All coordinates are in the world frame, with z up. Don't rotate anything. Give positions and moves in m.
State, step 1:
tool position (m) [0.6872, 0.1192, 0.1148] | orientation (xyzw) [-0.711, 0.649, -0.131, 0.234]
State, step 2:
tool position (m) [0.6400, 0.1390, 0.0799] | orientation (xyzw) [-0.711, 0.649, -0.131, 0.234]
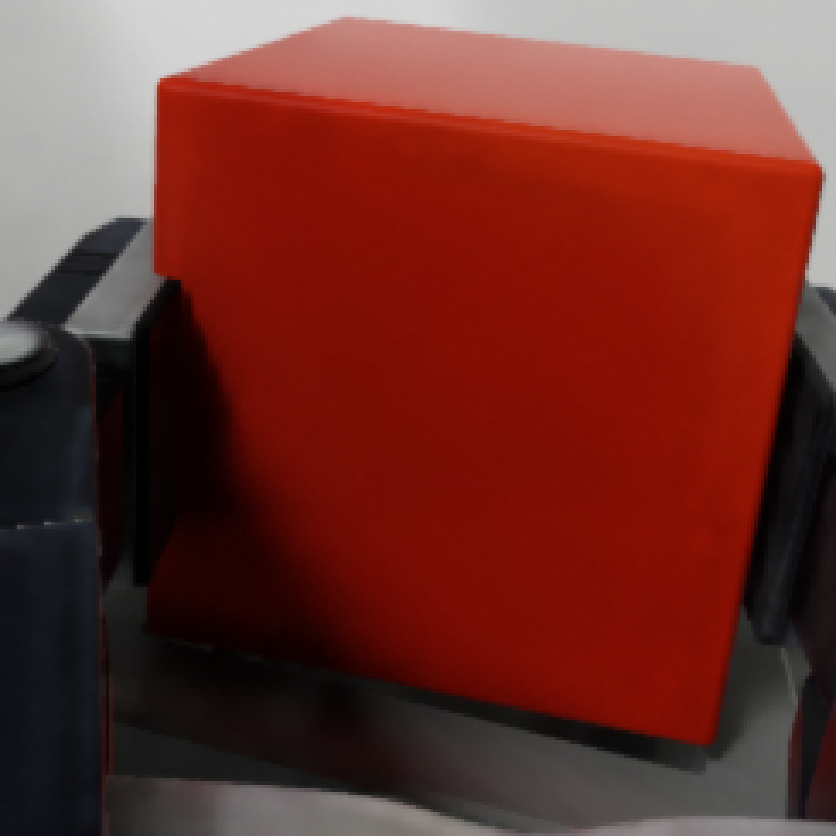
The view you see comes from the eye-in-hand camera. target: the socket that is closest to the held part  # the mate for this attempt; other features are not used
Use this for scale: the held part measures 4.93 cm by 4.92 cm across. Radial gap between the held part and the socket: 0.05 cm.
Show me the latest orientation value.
[-0.711, 0.649, -0.131, 0.234]

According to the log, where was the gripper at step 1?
[0.6872, 0.1192, 0.1148]
